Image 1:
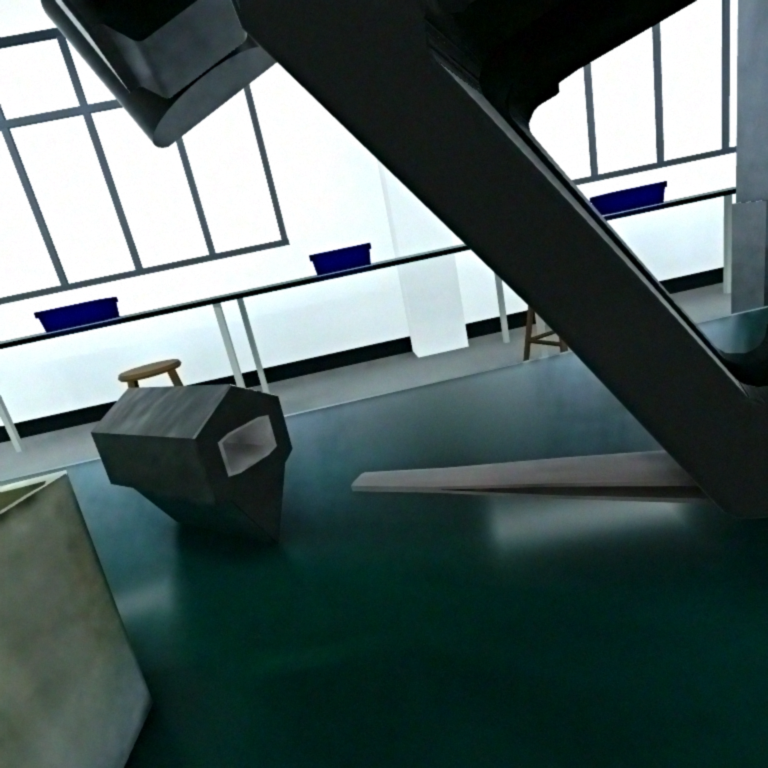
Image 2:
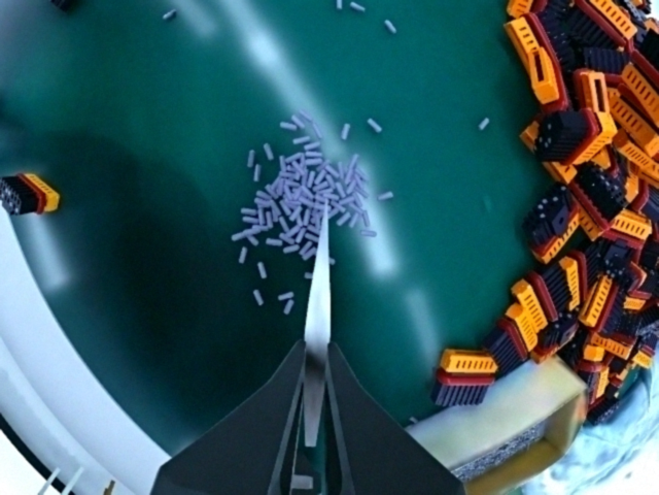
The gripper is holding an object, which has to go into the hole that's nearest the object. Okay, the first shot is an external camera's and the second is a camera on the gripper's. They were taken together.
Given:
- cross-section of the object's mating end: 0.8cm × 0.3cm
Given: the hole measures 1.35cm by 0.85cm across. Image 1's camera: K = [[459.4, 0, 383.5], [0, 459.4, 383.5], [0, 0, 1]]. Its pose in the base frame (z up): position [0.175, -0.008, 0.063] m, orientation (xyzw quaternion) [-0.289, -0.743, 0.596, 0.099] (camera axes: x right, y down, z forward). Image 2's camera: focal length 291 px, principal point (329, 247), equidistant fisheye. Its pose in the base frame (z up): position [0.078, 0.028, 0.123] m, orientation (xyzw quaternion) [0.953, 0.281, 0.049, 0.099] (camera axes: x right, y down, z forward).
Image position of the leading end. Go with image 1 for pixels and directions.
(358, 481)
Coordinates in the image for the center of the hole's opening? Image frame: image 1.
(249, 444)
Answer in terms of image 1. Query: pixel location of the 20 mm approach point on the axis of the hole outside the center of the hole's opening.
(315, 448)
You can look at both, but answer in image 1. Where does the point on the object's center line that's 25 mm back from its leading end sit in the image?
(485, 478)
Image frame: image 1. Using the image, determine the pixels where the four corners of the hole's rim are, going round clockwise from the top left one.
(221, 440), (265, 416), (274, 448), (232, 475)
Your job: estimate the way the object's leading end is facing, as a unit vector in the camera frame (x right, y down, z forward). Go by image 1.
[-0.85, 0.12, 0.51]
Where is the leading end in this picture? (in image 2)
(310, 445)
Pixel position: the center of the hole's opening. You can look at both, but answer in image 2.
(299, 481)
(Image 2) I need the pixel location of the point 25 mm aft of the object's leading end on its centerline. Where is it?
(312, 416)
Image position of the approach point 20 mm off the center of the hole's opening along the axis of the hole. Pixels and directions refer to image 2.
(301, 463)
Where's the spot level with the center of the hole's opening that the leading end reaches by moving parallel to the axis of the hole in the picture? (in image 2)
(305, 476)
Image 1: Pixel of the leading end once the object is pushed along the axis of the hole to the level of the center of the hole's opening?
(243, 469)
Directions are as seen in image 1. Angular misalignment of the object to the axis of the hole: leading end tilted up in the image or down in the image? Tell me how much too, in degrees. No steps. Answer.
6 deg down
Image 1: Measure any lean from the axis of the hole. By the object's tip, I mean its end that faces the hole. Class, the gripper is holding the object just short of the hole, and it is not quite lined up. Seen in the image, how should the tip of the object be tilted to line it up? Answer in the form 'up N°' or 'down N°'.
up 6°
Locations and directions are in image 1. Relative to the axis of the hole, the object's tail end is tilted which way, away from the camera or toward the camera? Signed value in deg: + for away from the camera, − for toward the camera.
0
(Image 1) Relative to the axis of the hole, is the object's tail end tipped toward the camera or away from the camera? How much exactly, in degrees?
0 deg
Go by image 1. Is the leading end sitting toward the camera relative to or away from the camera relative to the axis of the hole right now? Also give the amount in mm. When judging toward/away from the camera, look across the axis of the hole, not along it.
0.7 mm toward
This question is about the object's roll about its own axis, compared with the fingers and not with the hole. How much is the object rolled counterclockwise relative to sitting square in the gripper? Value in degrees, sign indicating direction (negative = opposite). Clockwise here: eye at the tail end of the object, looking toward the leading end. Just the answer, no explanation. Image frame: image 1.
1
